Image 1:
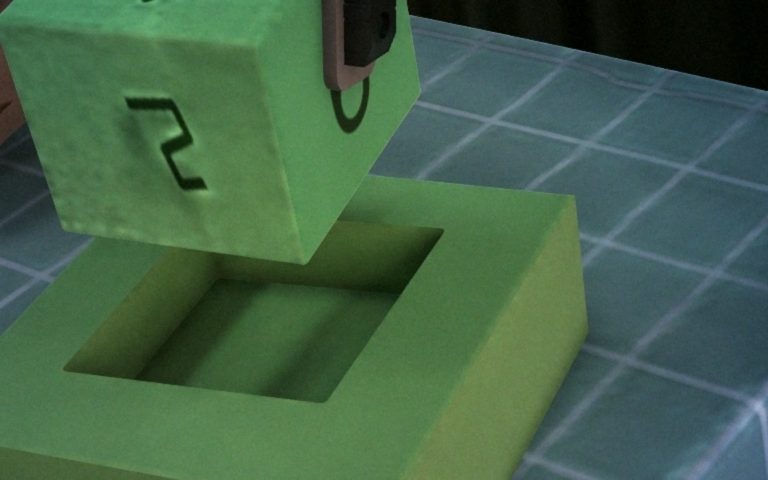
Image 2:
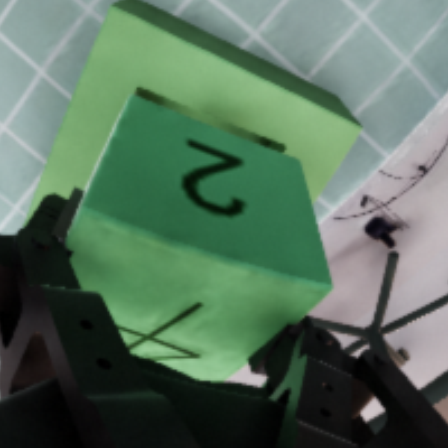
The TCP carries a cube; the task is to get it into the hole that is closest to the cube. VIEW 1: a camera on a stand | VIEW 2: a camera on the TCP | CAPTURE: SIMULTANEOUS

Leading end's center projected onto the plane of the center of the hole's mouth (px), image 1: [269, 268]
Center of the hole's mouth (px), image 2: [177, 183]
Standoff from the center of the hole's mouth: 33.0 mm
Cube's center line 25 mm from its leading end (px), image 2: [170, 239]
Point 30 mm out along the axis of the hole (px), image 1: [238, 199]
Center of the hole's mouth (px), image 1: [259, 297]
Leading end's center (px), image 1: [247, 161]
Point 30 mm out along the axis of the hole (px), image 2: [172, 218]
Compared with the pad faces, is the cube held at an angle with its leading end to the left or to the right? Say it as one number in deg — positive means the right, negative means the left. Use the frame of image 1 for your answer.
0
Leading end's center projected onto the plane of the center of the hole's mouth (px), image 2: [182, 158]
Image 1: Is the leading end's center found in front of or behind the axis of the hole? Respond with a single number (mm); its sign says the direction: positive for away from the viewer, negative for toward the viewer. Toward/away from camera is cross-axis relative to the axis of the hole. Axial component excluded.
12.9
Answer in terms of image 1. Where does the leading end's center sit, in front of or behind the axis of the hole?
Behind
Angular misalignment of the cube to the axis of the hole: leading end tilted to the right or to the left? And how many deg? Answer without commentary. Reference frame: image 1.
Right, 1°
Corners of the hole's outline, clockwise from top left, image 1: [208, 203], [445, 229], [321, 411], [61, 369]
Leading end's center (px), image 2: [176, 196]
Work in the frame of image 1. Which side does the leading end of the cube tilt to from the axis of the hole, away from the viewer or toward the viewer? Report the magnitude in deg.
Away, 7°
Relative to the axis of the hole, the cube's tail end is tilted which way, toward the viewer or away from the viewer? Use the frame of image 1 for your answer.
Toward
